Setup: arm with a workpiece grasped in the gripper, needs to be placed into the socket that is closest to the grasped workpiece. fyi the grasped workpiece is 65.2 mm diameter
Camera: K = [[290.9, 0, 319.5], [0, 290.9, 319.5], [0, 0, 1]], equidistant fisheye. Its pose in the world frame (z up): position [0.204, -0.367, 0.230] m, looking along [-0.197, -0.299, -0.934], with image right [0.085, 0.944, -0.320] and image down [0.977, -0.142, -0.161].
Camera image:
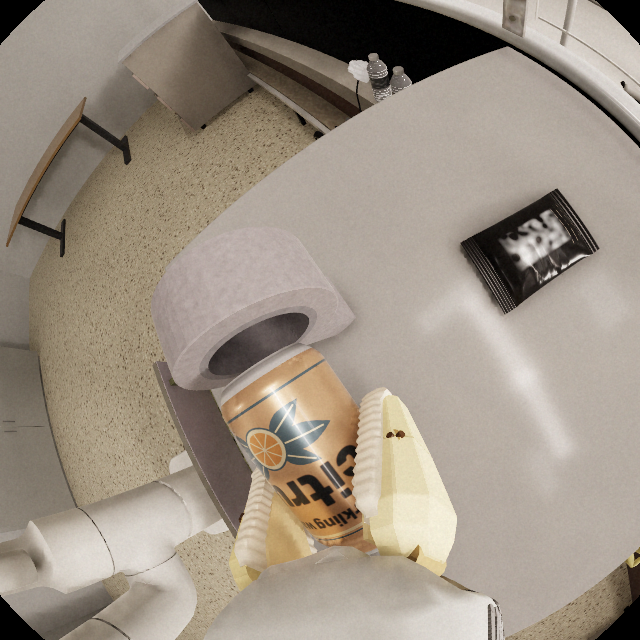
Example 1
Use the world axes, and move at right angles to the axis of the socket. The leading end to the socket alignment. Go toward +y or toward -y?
+y
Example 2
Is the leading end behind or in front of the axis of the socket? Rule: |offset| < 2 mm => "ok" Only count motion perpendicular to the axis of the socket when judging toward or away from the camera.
In front
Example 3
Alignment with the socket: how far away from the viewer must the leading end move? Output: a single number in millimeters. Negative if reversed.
+4
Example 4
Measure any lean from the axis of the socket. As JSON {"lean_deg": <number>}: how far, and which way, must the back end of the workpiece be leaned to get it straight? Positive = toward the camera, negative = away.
{"lean_deg": 9}
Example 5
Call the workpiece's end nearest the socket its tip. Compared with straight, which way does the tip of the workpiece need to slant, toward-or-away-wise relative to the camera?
Away from the camera
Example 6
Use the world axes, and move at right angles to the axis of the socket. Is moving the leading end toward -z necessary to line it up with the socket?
Yes
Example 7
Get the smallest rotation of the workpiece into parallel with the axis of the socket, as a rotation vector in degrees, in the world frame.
[5, -9, -1]
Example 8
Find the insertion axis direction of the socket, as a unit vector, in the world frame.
[-0.89, -0.46, 0.00]
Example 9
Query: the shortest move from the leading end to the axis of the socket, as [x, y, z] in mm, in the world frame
[-1.5, 2.8, -6.5]
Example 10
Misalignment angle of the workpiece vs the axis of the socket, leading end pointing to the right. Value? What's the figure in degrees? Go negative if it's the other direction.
-5
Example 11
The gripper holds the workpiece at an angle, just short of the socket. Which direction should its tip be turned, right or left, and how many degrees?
Right, 5 degrees
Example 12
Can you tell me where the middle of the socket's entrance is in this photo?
(260, 346)
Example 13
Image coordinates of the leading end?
(260, 368)
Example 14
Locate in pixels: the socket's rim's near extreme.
(250, 326)
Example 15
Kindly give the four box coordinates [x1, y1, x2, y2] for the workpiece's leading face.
[219, 340, 300, 393]
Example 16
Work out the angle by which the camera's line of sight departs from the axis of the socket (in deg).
71
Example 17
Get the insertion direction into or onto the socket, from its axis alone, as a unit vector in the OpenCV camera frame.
[-0.51, -0.80, 0.31]
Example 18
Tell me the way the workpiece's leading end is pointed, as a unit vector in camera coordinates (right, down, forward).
[-0.57, -0.81, 0.14]
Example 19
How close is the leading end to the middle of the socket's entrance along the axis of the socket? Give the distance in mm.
13 mm
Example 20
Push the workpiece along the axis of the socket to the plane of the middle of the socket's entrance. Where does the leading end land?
(250, 349)
